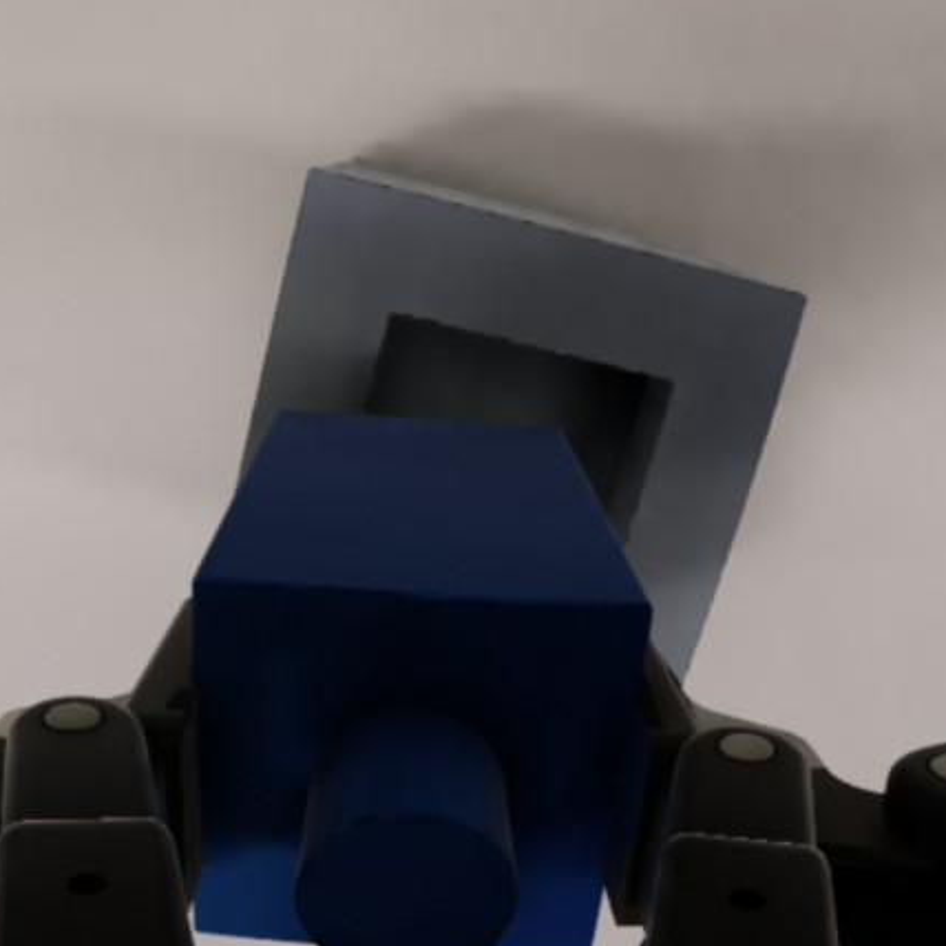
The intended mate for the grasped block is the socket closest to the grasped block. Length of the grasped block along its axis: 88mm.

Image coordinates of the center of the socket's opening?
[496, 485]

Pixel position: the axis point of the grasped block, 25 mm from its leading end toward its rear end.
[409, 616]

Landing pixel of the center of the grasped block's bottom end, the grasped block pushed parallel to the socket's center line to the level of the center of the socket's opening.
[409, 513]

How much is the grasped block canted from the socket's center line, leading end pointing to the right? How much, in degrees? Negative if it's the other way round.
0.1

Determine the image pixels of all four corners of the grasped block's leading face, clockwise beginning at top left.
[276, 408], [562, 427], [532, 683], [266, 666]

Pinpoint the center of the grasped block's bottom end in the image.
[409, 553]

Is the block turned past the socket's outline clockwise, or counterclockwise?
counterclockwise

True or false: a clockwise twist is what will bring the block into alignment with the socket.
True

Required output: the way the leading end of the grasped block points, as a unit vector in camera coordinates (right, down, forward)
[0.03, -0.16, 0.99]

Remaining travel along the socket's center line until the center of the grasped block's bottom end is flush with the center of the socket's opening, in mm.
20 mm

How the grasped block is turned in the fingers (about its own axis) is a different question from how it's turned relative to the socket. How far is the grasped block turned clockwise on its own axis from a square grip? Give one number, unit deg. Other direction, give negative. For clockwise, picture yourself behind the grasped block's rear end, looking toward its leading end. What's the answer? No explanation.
1.3

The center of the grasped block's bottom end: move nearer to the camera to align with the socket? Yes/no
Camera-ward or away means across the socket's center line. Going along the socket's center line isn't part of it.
Yes

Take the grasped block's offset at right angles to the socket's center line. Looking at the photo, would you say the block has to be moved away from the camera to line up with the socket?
No

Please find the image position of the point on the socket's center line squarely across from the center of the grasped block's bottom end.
[505, 523]
